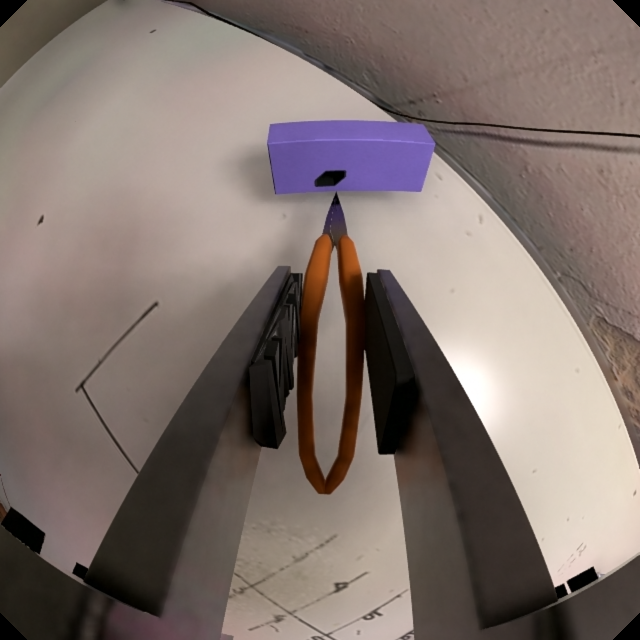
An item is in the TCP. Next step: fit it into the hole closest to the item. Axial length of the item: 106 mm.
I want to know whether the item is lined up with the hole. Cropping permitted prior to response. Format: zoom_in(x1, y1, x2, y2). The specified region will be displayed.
zoom_in(300, 140, 400, 240)
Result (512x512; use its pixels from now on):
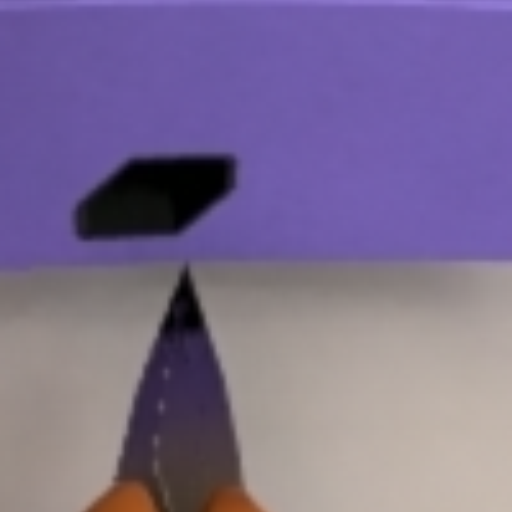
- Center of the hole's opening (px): [154, 197]
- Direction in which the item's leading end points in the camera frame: [0.05, -0.90, 0.43]
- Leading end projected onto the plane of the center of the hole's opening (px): [181, 253]
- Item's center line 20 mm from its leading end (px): [179, 446]
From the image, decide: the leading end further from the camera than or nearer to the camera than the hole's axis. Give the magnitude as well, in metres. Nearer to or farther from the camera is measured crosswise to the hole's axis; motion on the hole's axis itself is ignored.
Further, 0.0060 m
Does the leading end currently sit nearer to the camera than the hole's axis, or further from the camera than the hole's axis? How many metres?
Further, 0.0060 m
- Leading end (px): [183, 266]
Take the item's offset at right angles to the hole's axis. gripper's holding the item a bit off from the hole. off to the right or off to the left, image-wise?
to the right
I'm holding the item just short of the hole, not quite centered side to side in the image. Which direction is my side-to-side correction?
Leftward.
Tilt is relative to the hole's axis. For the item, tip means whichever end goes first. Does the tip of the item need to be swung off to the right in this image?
No.
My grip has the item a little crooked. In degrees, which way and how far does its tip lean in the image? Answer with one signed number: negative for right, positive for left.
-5.9°
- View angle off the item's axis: 40.2°
